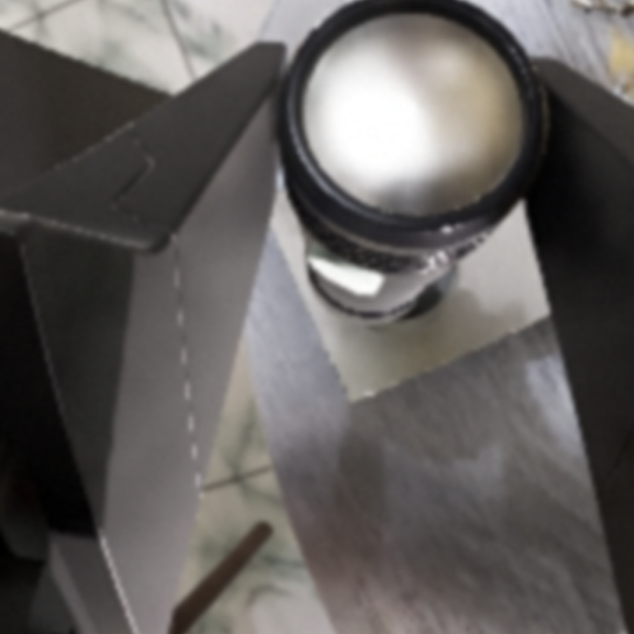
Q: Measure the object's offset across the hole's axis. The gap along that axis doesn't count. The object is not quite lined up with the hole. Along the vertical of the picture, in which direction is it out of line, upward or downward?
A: Upward
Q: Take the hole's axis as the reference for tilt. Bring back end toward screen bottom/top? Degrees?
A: Toward screen bottom, 16.4°
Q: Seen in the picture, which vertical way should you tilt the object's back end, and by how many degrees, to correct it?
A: Down, 16.4°
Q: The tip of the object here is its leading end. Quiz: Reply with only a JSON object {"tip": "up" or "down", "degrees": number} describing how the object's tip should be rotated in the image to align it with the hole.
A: {"tip": "up", "degrees": 16.4}
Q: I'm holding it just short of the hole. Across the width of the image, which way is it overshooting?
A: To the left.
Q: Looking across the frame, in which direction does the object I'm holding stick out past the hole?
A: To the left.
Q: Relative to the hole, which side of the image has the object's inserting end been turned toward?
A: Left
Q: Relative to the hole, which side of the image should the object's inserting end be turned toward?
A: Right
